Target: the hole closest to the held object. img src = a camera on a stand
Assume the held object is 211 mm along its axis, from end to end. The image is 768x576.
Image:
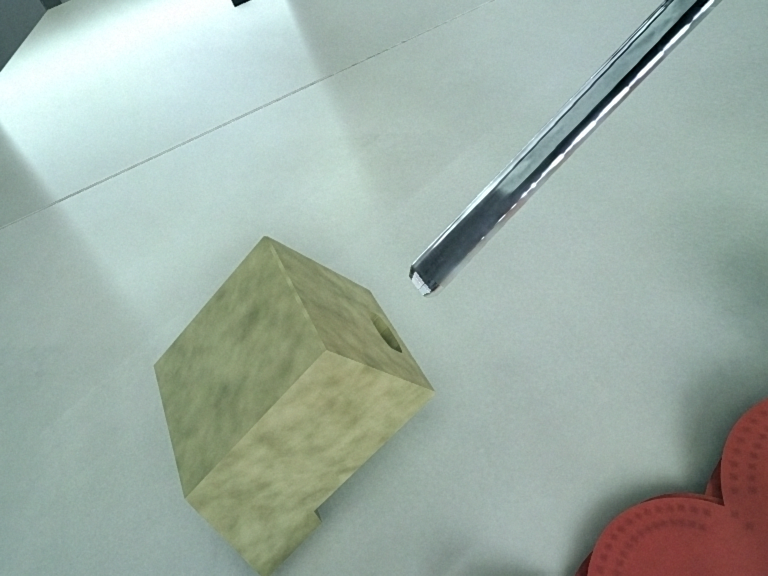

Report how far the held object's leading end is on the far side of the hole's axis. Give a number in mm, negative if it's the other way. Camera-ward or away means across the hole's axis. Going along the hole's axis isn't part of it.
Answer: -1
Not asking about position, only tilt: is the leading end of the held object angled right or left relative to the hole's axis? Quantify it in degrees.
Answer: 0°
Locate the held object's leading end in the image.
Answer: (417, 286)
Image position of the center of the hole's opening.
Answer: (384, 331)
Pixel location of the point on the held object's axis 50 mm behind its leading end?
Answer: (576, 122)
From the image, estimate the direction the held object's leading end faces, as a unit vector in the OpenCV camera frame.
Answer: [-0.67, 0.70, 0.25]
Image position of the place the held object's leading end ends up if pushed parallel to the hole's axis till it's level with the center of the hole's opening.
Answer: (378, 326)
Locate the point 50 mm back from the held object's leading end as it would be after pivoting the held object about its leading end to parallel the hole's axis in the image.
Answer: (576, 122)
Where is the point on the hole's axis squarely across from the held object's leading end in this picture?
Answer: (423, 290)
